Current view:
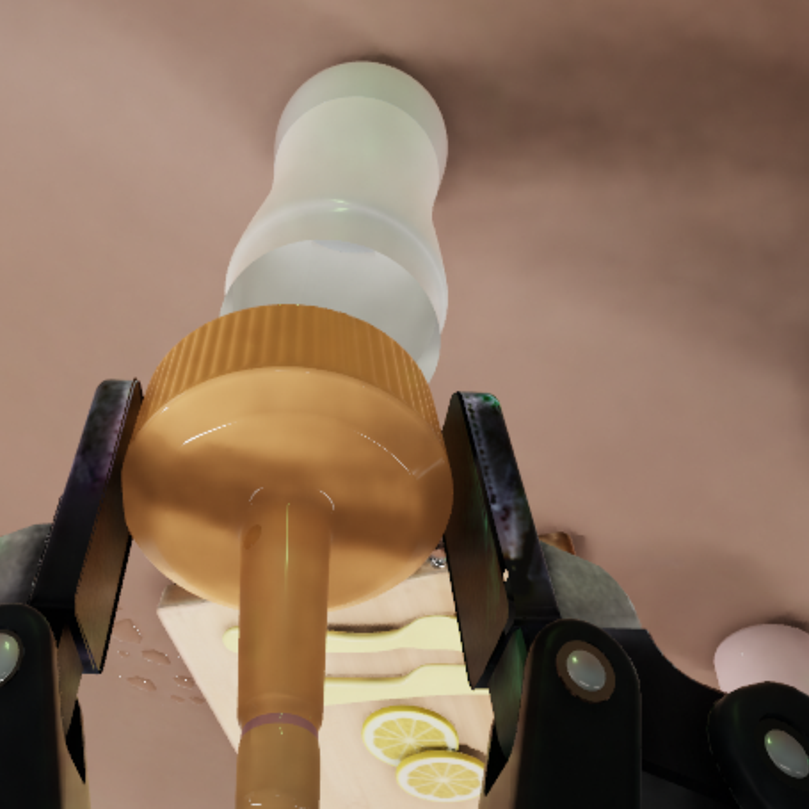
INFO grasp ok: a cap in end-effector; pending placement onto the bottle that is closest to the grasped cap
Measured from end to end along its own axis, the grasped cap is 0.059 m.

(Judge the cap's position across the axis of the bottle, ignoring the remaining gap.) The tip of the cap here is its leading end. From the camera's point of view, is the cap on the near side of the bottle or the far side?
The far side.
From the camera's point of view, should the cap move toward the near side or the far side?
Toward the near side.
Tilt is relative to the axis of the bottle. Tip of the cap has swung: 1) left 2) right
1
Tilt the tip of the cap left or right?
Right
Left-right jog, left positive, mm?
-4.1 mm
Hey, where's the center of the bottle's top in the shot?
(332, 309)
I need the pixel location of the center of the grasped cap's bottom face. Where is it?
(288, 429)
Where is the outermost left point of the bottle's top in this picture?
(226, 288)
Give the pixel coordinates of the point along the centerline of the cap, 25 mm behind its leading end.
(285, 543)
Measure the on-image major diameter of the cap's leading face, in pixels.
293
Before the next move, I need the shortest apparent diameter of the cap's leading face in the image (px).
230
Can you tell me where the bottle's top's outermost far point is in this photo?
(315, 396)
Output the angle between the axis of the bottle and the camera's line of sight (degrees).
30
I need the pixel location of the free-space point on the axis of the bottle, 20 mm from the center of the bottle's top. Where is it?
(324, 358)
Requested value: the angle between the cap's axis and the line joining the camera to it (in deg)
41
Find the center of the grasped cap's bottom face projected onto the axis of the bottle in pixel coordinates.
(314, 414)
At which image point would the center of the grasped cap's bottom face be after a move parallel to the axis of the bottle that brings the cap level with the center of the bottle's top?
(312, 322)
